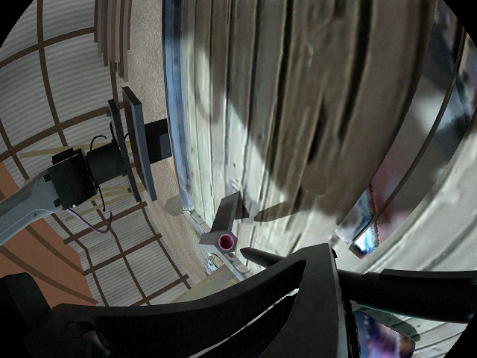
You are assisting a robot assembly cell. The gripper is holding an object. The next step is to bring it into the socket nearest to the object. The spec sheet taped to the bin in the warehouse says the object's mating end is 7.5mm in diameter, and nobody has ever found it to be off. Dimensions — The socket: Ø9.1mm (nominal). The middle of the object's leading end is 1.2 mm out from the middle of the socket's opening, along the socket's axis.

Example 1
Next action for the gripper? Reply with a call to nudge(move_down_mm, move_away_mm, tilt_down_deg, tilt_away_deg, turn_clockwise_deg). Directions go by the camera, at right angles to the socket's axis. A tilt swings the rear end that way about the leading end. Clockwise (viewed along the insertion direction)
nudge(-4.7, -9.8, -6, 9, 0)
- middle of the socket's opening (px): (226, 242)
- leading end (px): (240, 249)
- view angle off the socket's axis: 25°
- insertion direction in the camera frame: [-0.48, 0.29, 0.83]
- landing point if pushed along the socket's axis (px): (239, 249)
